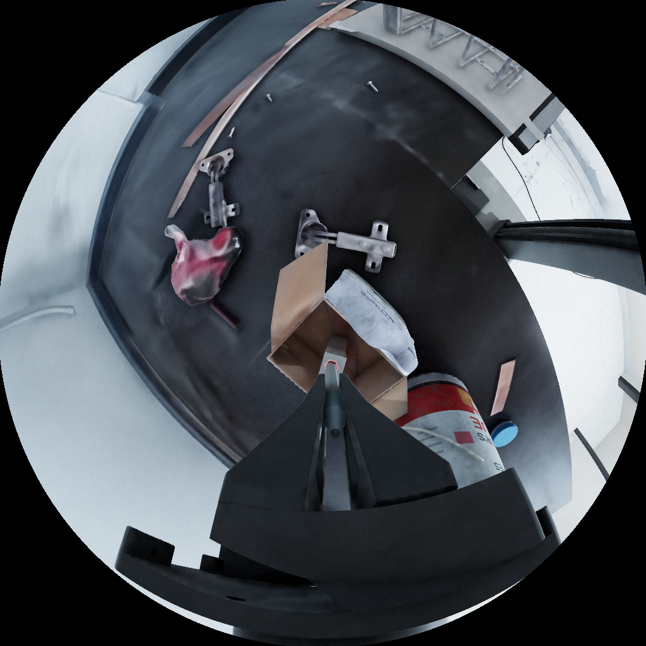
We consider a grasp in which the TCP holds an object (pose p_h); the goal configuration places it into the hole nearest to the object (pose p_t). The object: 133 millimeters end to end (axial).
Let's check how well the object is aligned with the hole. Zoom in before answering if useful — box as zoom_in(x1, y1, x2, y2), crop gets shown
zoom_in(280, 330, 380, 430)
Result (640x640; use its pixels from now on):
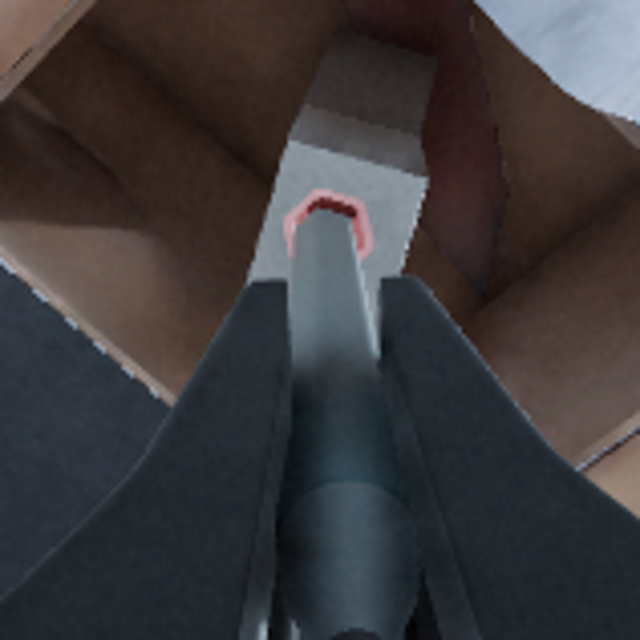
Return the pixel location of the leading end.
[324, 238]
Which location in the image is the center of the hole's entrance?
[328, 234]
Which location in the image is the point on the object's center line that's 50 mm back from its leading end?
[330, 316]
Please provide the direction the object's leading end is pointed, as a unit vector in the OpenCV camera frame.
[0.02, 0.04, 1.00]
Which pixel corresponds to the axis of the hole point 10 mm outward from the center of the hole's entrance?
[326, 248]
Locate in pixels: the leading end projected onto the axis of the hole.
[324, 255]
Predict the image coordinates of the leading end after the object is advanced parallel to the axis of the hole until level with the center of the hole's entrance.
[328, 218]
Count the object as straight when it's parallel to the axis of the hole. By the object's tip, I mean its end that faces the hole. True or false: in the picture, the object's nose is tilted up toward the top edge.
False
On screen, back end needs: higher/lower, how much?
Lower, 2.2°
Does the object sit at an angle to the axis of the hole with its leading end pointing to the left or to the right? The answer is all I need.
left
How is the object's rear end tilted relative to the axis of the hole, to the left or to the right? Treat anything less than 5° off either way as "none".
none
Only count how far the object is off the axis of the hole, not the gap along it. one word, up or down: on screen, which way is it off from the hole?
up
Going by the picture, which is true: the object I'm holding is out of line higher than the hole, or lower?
higher
